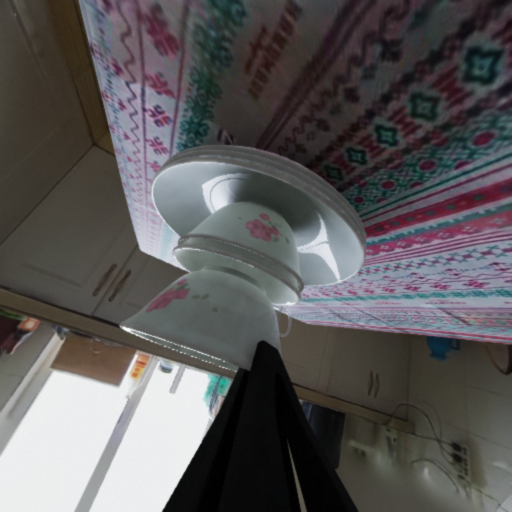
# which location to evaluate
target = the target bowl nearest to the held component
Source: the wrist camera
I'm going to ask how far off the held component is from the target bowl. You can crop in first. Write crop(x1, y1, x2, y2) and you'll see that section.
crop(90, 150, 340, 400)
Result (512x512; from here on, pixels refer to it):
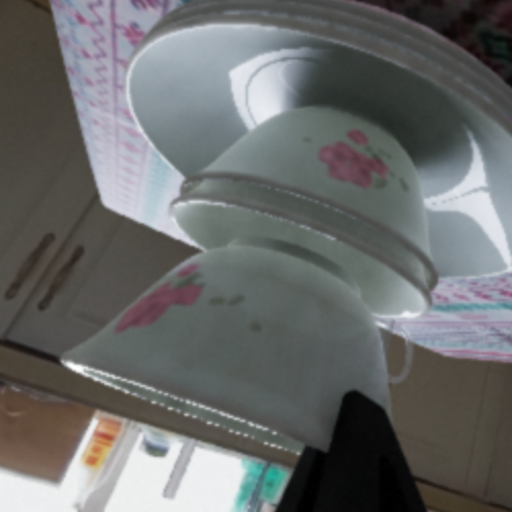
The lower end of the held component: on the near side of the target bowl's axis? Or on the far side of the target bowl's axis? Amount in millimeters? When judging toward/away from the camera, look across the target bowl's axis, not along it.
Can't tell exactly from this view: probably between 14.0 mm to the near side and 0.0 mm. I'd look again from closer, or from another side.
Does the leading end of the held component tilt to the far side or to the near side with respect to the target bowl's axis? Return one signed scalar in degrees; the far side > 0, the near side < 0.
8.6
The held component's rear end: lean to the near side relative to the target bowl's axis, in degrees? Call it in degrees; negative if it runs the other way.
8.6
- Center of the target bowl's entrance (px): x=297, y=268
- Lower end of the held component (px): x=293, y=275
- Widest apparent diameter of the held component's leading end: 143 px
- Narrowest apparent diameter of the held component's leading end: 52 px
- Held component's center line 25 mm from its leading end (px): x=268, y=338
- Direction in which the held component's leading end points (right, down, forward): [0.29, -0.81, 0.51]
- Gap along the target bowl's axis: 4.9 mm
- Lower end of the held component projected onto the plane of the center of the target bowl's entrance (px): x=297, y=263
